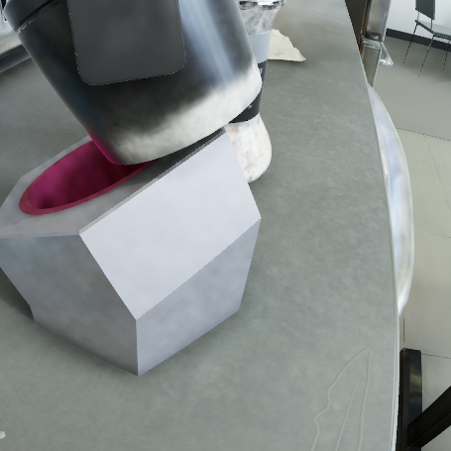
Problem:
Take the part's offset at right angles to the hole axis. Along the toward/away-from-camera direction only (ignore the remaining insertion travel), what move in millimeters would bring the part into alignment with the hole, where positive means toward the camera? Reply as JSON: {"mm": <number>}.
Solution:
{"mm": -21}
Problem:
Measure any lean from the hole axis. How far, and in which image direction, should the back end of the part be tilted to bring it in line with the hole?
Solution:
3° to the right
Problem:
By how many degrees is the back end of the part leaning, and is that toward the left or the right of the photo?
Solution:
3°, toward the left.
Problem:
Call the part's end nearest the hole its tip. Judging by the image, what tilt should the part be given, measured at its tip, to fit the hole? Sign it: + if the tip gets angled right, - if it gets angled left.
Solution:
-3°
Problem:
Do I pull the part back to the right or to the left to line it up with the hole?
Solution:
left
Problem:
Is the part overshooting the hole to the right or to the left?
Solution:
right
